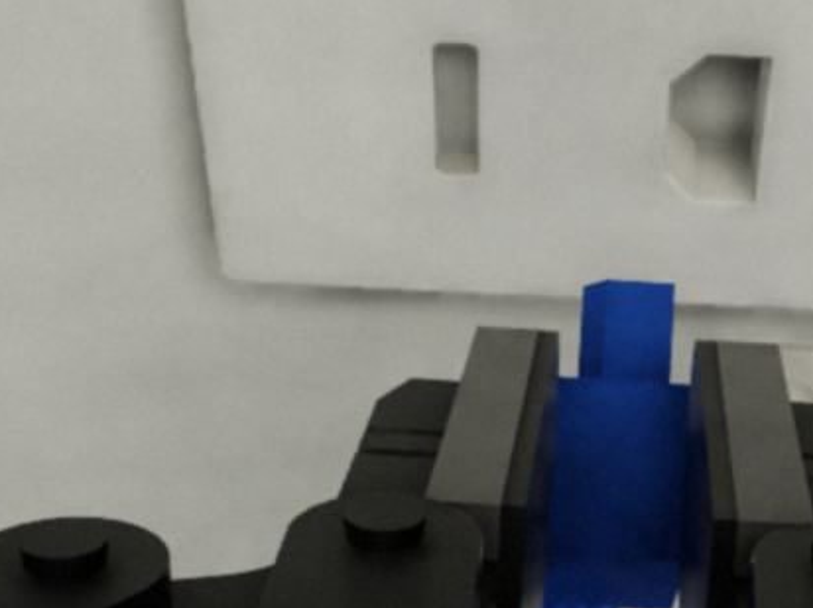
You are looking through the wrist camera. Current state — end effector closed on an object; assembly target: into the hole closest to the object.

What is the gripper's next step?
Tilt the object's back end 28° nearer to the camera, pivoting on its leading end. Shift the object 8.5 mm to the right and 0.8 mm further from the camera. Then guide it straight in.
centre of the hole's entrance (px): x=714, y=131
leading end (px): x=625, y=313
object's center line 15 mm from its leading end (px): x=616, y=467
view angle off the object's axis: 70°
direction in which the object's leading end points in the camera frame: [0.06, -0.96, 0.29]

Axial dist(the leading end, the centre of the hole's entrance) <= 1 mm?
no
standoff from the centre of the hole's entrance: 29.9 mm
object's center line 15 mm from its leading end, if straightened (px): x=621, y=425
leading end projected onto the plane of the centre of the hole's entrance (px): x=633, y=125
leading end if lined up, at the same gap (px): x=716, y=320
